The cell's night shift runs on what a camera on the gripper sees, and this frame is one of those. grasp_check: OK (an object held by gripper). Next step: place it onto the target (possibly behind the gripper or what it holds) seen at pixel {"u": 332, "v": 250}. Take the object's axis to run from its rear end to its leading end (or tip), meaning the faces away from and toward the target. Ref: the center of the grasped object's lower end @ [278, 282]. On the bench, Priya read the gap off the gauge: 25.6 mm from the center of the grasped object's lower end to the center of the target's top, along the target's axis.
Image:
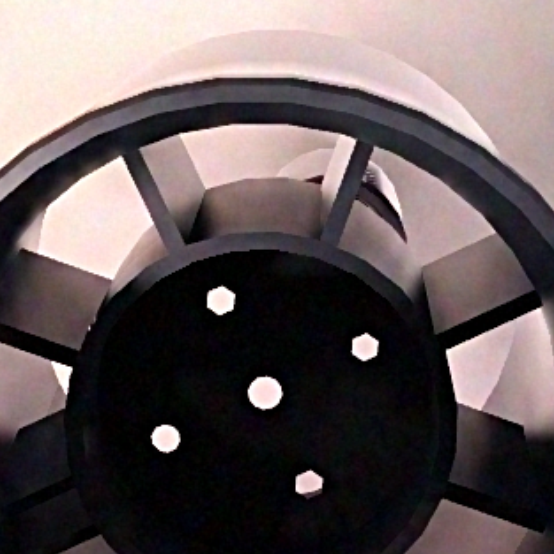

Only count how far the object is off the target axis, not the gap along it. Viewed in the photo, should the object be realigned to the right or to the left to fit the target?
Right
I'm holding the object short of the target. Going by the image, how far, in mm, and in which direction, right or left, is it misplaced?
6 mm, left
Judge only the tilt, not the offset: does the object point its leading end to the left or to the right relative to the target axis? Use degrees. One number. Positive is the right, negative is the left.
0
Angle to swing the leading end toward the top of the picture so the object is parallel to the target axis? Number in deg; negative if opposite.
-1
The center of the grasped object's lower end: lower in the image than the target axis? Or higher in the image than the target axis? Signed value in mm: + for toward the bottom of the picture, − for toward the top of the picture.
-3
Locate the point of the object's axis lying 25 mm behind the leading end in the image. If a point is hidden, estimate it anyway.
[269, 358]
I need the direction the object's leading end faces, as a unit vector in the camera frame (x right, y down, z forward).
[-0.01, -0.08, 1.00]
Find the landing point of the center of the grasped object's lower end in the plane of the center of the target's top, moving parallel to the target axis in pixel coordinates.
[284, 228]
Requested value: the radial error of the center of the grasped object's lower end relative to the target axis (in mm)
6
